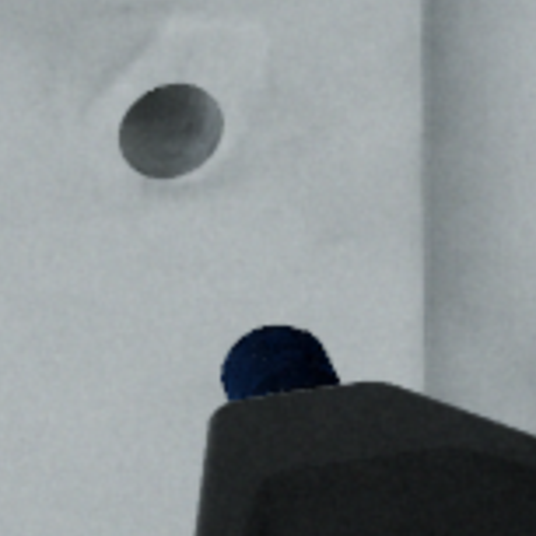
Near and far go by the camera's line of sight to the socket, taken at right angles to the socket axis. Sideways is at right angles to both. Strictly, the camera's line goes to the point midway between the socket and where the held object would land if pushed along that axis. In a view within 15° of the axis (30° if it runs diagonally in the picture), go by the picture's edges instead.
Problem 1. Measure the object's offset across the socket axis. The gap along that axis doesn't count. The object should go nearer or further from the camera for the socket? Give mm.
Nearer, 3 mm.
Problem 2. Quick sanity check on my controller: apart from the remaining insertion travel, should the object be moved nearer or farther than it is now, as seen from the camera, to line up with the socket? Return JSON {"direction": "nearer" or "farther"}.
{"direction": "nearer"}
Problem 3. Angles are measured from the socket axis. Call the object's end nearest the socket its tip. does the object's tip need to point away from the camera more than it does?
no
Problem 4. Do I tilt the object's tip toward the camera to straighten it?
Yes.
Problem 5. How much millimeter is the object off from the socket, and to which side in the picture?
1 mm to the left
